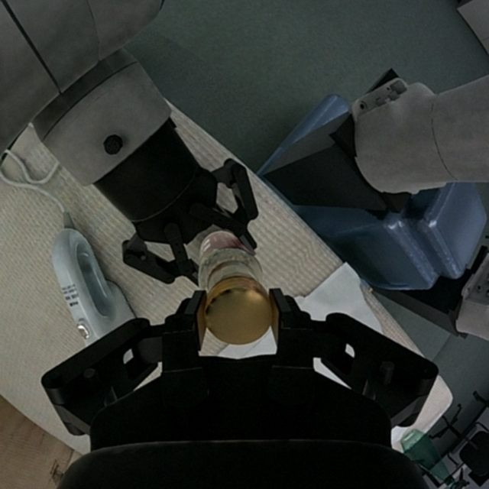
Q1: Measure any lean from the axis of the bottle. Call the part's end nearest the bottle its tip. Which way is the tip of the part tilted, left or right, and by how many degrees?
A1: Right, 10 degrees
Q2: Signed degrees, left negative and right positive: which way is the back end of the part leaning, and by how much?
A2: -10°
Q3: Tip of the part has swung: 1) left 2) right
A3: 2
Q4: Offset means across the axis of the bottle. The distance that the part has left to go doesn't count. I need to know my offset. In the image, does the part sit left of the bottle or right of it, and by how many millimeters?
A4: Left of it, 1.1 mm
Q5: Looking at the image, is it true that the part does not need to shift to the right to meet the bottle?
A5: No
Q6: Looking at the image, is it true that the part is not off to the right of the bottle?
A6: Yes
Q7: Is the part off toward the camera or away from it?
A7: away
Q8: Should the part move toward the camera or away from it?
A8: toward
